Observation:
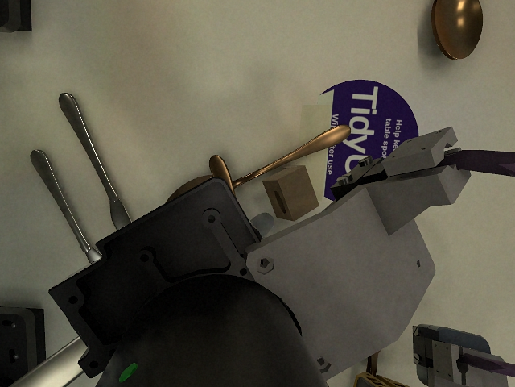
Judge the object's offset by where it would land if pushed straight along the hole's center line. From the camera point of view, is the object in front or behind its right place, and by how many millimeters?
Behind, 6.6 mm

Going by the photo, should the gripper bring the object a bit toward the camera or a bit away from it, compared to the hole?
A bit toward the camera, 6.6 mm.

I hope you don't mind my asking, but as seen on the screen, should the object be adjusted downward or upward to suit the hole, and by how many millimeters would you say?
Upward, 7.0 mm

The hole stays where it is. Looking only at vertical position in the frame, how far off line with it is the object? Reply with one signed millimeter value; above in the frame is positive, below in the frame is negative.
-7.0 mm

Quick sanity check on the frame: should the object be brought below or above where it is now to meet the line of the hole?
Above

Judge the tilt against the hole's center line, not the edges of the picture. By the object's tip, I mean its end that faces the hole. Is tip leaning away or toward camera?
away

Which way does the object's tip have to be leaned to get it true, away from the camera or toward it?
Toward

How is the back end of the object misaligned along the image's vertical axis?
Tilted down

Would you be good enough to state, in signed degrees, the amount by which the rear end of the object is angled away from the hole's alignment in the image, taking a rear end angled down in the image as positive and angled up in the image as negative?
+6°
